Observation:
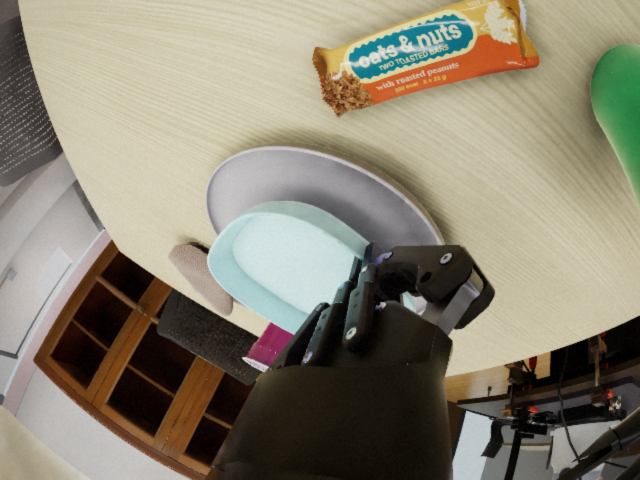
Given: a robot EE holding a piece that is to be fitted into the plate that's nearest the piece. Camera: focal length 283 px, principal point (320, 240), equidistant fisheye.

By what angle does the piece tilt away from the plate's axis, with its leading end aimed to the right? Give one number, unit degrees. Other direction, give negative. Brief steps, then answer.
Leading end at (312, 272)
30 mm back along its center line: (301, 297)
If it were straight, that would be at (300, 298)
The difference has a component of 1.1 px to the right
At about 1.09 px/mm, that's 1.1 / 1.09 = 1.0 mm
Its back end leans asin(1.0 / 30) = 2° that way, so its leading end points to the left
Final answer: -2
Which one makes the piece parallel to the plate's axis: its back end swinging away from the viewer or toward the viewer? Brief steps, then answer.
If it were straight, the piece would be seen about 62° from end-on
It's seen about 58° from end-on
Its back end leans 62 - 58 = 4° toward the viewer, so its leading end points away from the viewer
Final answer: Away
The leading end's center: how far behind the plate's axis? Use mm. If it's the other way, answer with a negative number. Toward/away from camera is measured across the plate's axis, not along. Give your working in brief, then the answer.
Leading end at (312, 272), plate at (314, 259)
Gap along the axis ≈ 16.6 mm
Pushed straight in, it lands at (318, 259)
Its miss has a component of 2.7 px toward the viewer
Scale that way ≈ 0.5 px/mm
Offset = 2.7 / 0.5 = 5.4 mm
Final answer: -5.4
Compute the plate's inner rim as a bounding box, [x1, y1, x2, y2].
[206, 150, 445, 321]
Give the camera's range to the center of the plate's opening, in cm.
28.8 cm
